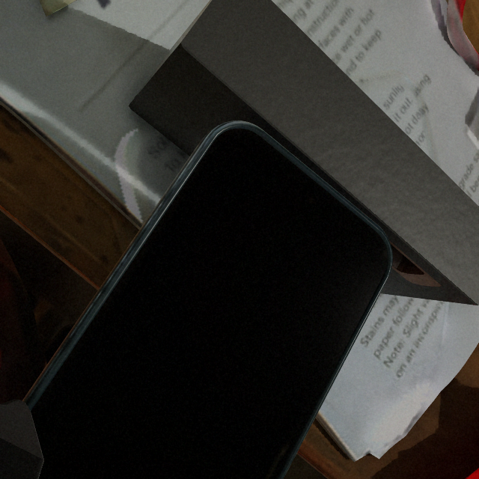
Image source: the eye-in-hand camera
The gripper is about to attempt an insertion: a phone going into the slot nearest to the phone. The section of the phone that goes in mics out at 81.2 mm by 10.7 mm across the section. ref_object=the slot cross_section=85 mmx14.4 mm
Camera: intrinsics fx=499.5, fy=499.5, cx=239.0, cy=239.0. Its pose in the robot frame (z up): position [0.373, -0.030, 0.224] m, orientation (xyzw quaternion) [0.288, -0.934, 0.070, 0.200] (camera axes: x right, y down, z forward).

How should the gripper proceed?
Turn the phone 3.2° clockwise, as seen from its back end. Move the phone 14.3 mm right and 22.6 mm away from the camera. Then push it straight in.
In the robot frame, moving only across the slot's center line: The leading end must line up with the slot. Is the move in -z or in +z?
-z
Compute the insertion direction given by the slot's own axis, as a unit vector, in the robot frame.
[0.00, -1.00, 0.00]
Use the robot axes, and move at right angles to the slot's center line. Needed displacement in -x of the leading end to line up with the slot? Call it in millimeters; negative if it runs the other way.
23.0
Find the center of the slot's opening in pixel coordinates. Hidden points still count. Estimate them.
(343, 214)
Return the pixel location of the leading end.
(317, 180)
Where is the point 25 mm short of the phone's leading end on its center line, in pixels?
(281, 240)
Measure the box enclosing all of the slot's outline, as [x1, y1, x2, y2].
[260, 143, 421, 274]
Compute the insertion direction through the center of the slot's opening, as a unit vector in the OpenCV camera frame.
[0.51, -0.82, 0.25]
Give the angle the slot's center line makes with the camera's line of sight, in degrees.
67.3
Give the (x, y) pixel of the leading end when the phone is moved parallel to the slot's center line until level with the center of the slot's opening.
(321, 173)
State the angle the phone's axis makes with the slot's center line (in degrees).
0.2
